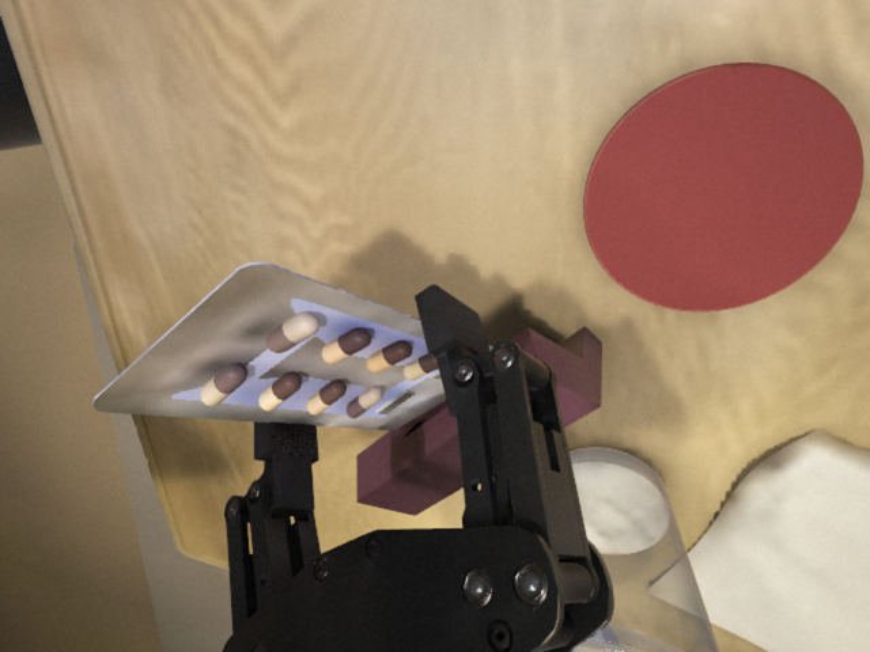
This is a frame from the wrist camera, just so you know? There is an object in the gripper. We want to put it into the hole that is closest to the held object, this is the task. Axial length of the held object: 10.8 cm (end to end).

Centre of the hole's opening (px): (451, 400)
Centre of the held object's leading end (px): (454, 395)
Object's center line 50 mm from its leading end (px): (362, 378)
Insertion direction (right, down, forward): [0.75, 0.38, 0.54]
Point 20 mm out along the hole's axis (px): (411, 384)
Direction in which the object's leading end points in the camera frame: [0.56, 0.21, 0.80]
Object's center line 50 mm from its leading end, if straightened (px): (338, 346)
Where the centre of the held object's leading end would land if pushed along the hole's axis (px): (470, 402)

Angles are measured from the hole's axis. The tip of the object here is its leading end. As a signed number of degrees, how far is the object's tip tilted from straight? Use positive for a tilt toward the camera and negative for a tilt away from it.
-20°

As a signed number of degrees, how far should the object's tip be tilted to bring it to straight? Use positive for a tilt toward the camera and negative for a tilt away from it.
+20°

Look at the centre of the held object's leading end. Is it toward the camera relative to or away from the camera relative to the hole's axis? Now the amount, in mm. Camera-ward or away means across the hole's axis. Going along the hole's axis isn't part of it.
Toward, 11.2 mm

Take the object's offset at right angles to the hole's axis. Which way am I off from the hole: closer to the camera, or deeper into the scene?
Closer to the camera.
